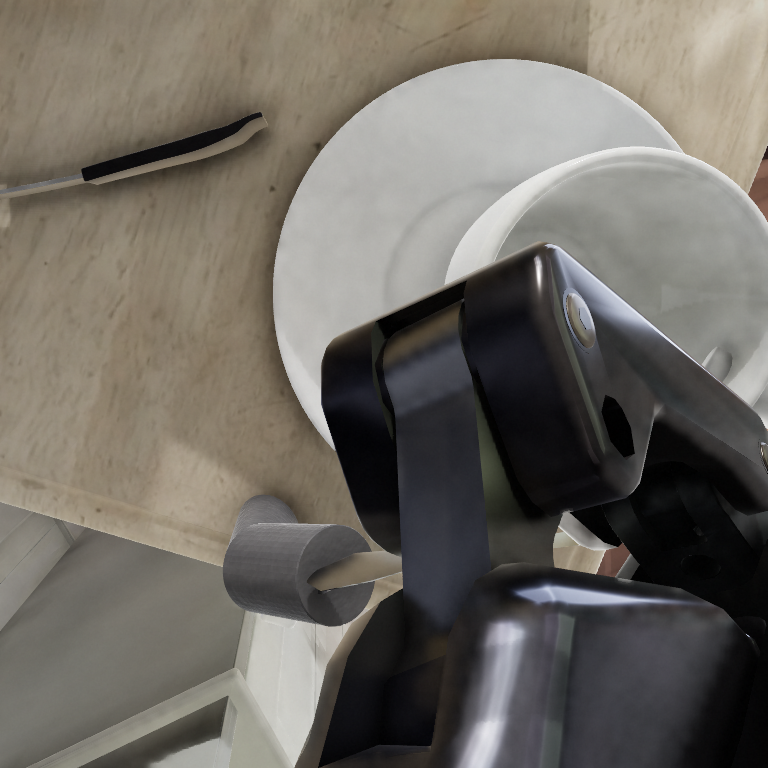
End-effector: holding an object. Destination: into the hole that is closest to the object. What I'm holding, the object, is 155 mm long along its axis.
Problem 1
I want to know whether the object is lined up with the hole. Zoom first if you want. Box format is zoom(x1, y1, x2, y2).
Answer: zoom(150, 440, 430, 720)
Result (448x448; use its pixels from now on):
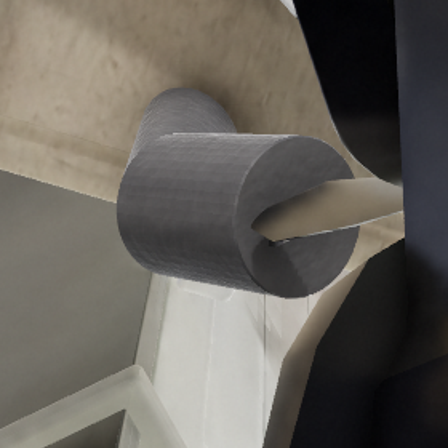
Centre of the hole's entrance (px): [300, 216]
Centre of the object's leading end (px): [262, 216]
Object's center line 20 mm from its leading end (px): [317, 208]
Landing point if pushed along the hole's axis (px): [252, 215]
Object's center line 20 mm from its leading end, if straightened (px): [322, 223]
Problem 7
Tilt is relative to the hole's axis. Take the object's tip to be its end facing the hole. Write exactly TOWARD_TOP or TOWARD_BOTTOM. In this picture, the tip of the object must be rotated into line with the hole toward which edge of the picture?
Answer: TOWARD_TOP
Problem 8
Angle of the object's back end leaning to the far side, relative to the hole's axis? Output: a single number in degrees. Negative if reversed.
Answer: -4
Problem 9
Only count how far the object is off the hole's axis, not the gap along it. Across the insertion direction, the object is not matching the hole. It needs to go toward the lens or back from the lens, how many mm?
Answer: Back from the lens, 12.2 mm.
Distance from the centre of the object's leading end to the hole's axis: 12.3 mm
